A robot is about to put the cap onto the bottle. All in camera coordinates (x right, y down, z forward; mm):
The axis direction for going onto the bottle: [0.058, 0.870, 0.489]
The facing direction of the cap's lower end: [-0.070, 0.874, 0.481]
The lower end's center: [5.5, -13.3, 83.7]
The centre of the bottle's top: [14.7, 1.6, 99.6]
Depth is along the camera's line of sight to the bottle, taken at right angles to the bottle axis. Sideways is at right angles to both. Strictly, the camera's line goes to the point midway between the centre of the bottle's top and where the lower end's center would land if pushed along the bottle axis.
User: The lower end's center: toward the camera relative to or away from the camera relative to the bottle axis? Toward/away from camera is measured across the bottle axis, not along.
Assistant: toward
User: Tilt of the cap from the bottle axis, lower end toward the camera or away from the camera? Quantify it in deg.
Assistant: toward, 1.2°
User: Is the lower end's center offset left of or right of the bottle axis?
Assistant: left
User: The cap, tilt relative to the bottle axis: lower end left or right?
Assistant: left
